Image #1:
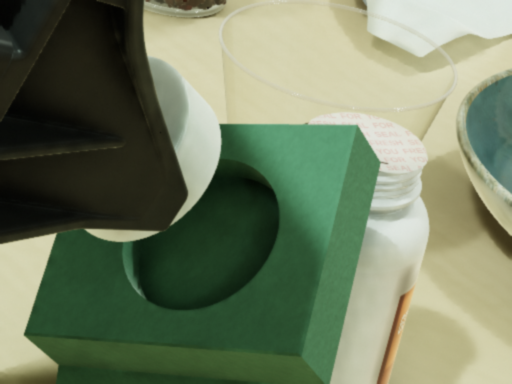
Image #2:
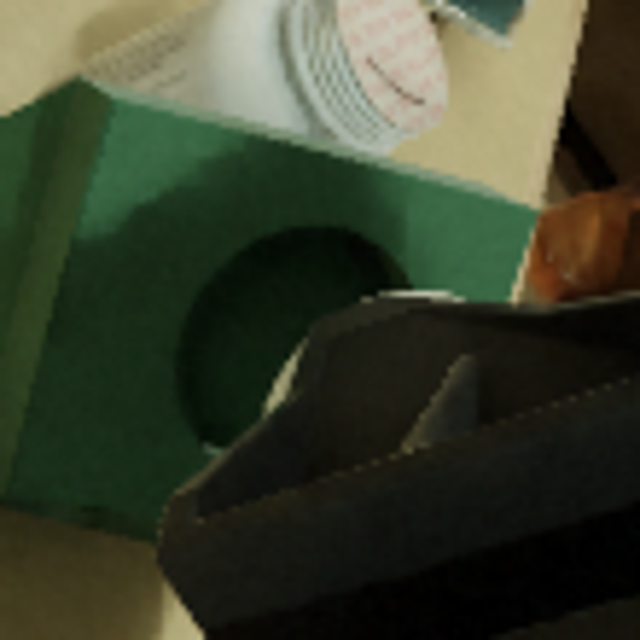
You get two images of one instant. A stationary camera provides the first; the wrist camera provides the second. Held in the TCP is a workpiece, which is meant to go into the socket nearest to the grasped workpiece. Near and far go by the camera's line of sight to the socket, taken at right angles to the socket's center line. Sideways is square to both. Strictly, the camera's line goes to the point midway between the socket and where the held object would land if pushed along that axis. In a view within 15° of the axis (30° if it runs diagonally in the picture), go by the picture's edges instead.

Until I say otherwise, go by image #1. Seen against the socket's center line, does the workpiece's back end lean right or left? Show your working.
Leading end at (143,163)
10 mm back along its center line: (123,144)
If it were straight, that would be at (126,143)
The difference has a component of 2.5 px left
At about 4.05 px/mm, that's 2.5 / 4.05 = 0.6 mm
Its back end leans asin(0.6 / 10) = 3° that way, so its leading end points right
Final answer: Left
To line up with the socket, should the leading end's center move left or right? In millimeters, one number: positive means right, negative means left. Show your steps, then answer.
Leading end at (143,163), socket at (199,232)
Gap along the axis ≈ 35.9 mm
Pushed straight in, it lands at (200,230)
Its miss has a component of 2.4 px right
Scale that way ≈ 3.71 px/mm
Offset = 2.4 / 3.71 = 0.6 mm
Final answer: -0.6
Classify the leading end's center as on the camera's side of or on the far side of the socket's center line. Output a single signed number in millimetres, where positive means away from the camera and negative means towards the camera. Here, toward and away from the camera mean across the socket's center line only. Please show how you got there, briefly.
Image #1: leading end at (143,163), socket at (199,232)
Image #2: leading end at (398,429), socket at (302,355)
Let g be the gap along the axis, d the offset away from image #1's camera, and s the offset to the right in image #1
s ≈ 0.6 mm
In image #1 it looks 22.4 mm out along the axis: 0.62 g + 0.79 d = 22.4
In image #2 it looks 18.3 mm out along the axis: 0.51 g - 0.83 d + 0.21 s = 18.3
Solving: g = 35.9 mm, d = 0.2 mm
Final answer: 0.2
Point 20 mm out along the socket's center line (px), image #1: (168,196)
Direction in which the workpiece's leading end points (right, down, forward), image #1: [0.44, 0.47, 0.77]
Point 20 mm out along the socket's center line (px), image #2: (351,396)
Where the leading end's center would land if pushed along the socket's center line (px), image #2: (304,351)
